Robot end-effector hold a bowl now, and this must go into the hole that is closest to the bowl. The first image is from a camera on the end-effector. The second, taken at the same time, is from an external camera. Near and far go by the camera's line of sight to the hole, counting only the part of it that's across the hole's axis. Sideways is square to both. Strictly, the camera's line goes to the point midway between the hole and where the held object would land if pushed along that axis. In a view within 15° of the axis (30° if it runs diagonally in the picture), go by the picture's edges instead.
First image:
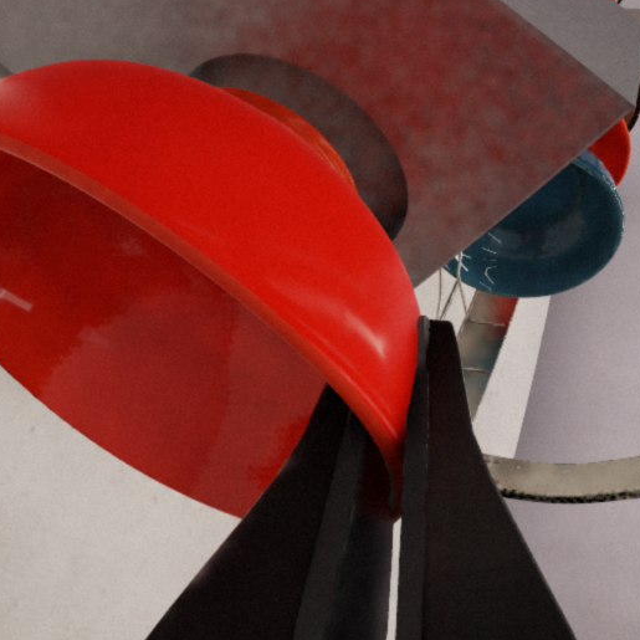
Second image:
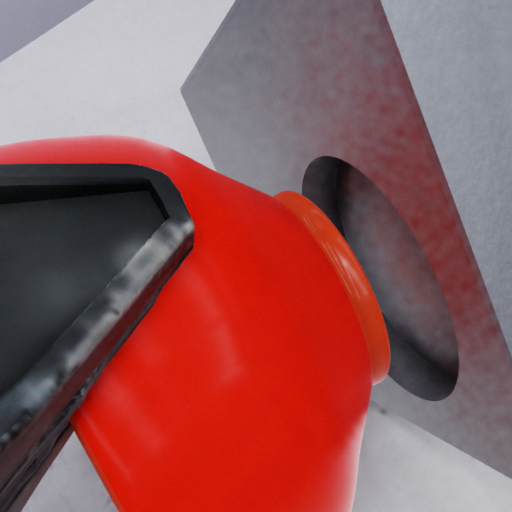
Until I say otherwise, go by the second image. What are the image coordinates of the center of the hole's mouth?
(370, 282)
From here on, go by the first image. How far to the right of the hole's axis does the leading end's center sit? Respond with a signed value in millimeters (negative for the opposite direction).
-3.0
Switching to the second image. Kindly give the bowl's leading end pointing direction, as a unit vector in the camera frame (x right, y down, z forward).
[0.87, -0.45, 0.18]
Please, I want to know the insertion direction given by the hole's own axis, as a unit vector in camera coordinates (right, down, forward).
[0.88, -0.45, 0.17]
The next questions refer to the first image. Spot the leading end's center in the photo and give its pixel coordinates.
(260, 176)
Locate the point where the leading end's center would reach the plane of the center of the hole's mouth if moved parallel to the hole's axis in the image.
(277, 153)
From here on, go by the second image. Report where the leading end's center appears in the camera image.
(330, 286)
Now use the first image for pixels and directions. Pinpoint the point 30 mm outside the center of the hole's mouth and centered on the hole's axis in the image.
(218, 255)
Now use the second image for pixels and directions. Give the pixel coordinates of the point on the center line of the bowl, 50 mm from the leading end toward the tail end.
(136, 388)
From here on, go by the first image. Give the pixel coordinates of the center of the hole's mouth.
(283, 166)
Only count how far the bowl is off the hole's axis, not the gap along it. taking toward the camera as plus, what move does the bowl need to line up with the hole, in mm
-2.7 mm
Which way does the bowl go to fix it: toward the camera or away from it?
Away from the camera, 2.7 mm.
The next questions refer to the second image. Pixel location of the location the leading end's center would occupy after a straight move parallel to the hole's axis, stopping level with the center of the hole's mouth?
(360, 271)
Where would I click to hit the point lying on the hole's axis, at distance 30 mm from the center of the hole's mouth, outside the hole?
(257, 341)
